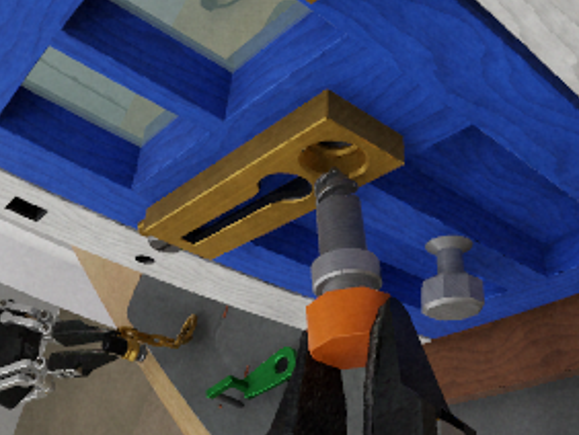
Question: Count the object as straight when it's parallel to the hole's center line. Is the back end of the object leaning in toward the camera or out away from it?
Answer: toward
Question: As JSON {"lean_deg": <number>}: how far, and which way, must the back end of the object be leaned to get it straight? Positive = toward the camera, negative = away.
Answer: {"lean_deg": -7}
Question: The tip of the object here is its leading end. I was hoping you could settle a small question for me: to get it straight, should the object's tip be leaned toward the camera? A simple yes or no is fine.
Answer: Yes
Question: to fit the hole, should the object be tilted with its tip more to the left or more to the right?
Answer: right
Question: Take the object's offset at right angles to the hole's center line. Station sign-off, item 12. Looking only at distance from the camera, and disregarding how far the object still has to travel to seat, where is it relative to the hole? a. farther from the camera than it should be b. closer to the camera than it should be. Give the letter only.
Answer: a
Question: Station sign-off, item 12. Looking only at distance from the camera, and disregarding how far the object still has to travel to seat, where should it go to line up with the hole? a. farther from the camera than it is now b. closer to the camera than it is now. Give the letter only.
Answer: b
